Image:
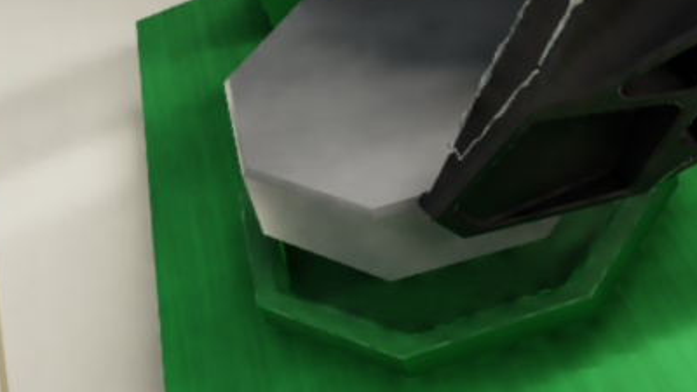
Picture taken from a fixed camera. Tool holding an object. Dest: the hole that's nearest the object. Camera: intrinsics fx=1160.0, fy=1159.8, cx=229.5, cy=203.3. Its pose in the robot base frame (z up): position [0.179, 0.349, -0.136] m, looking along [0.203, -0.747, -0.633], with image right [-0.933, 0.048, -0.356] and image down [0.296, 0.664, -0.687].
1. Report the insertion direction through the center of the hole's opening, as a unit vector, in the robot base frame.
[0.00, 0.00, -1.00]
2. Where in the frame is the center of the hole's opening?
(439, 178)
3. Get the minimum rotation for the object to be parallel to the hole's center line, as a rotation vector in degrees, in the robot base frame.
[2, 5, 0]
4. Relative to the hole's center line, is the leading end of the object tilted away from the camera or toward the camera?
away
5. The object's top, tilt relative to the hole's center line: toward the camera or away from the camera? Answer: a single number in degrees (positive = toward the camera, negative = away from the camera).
2.2
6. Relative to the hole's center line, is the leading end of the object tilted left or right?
left
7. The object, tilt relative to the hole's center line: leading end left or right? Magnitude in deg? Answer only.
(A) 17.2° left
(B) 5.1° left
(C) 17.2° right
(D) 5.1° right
B
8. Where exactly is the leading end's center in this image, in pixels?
(421, 141)
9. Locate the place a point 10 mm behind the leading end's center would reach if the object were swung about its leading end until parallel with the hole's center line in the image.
(401, 82)
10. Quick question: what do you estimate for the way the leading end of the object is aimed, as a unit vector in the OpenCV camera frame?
[0.27, 0.69, 0.67]
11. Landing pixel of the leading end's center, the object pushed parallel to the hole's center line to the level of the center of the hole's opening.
(436, 182)
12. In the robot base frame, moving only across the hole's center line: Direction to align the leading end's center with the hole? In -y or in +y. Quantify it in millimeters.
1 mm -y
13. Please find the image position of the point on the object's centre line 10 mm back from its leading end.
(408, 82)
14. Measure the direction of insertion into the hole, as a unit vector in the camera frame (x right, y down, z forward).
[0.36, 0.69, 0.63]
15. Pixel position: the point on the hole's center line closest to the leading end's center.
(424, 137)
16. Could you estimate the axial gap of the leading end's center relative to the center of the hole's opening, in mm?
7
